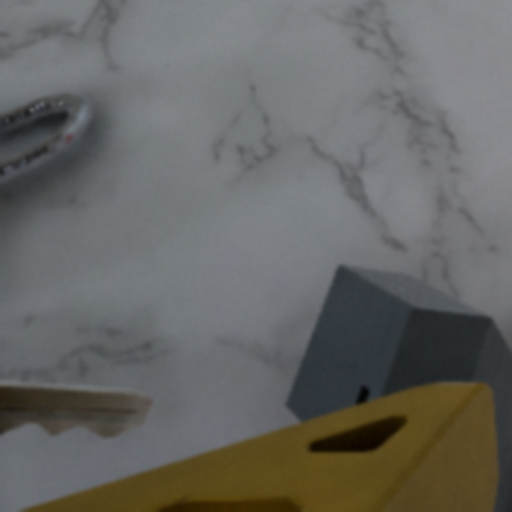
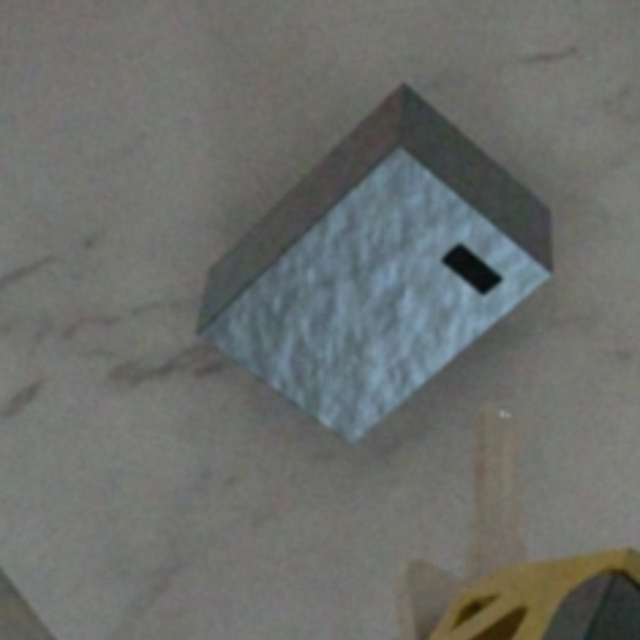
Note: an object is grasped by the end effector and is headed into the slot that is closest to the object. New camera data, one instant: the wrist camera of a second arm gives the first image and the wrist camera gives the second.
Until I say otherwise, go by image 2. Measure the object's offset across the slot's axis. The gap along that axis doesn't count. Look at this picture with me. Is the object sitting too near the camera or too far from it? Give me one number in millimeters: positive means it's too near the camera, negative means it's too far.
+2.6 mm
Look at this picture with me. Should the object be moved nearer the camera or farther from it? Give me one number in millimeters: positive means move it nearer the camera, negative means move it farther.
-2.6 mm
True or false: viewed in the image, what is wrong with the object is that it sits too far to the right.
True
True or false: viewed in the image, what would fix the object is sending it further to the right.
False
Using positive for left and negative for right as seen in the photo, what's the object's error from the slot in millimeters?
-2.9 mm
